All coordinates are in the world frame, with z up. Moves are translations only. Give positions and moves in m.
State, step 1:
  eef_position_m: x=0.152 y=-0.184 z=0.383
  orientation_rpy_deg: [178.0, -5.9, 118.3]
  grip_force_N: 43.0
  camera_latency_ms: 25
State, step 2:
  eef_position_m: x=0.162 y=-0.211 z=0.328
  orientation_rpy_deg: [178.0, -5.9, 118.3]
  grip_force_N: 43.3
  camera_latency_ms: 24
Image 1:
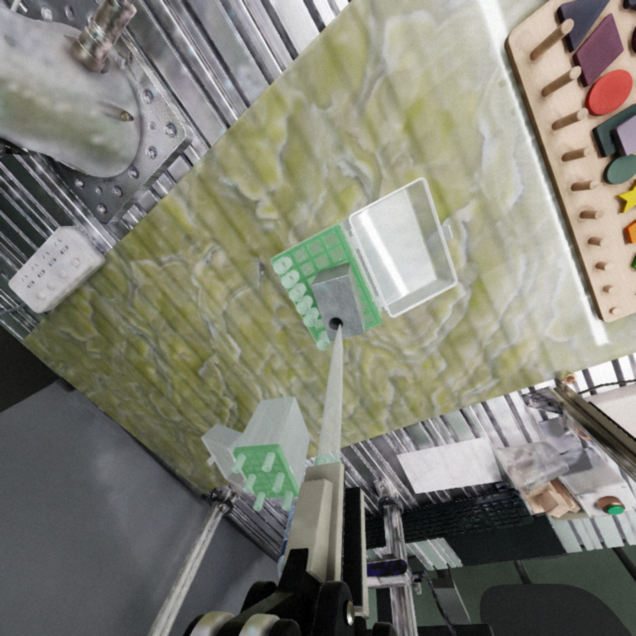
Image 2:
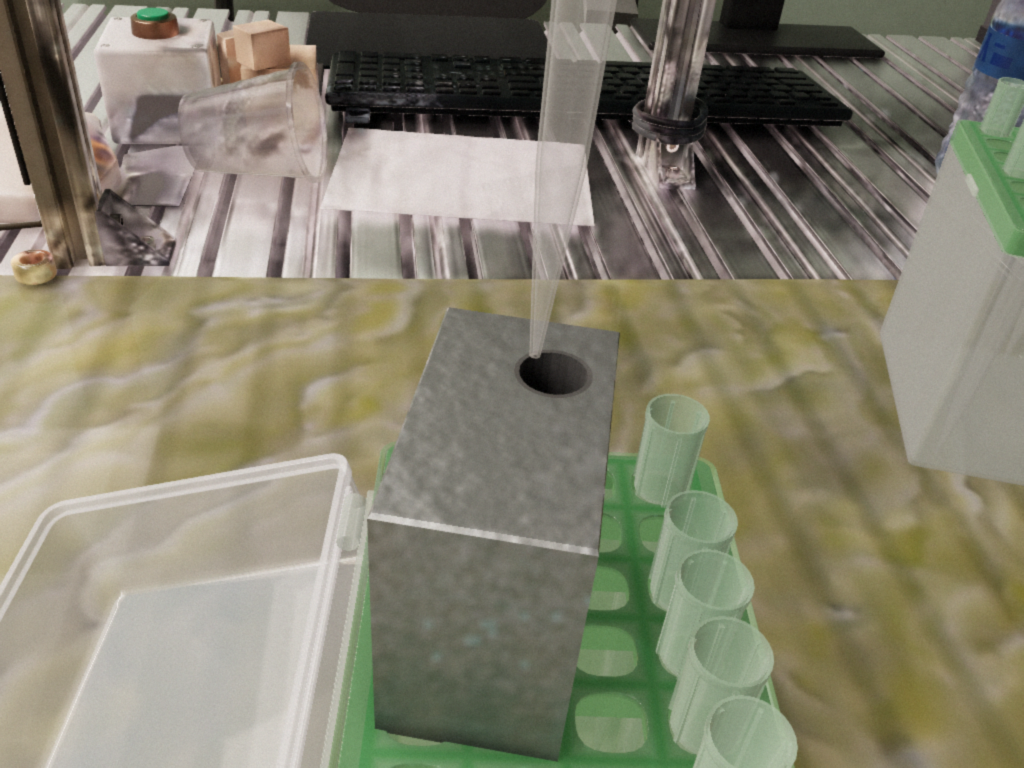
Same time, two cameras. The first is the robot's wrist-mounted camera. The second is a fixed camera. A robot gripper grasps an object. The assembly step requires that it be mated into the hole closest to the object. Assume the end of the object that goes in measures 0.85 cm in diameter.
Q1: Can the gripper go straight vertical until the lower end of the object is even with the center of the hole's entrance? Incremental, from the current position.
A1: x=0.000 y=0.000 z=-0.002
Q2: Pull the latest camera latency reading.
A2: 24 ms
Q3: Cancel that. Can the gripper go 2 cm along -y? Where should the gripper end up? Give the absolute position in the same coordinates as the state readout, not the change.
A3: x=0.162 y=-0.231 z=0.328
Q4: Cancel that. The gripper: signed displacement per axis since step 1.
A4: x=0.010 y=-0.027 z=-0.055
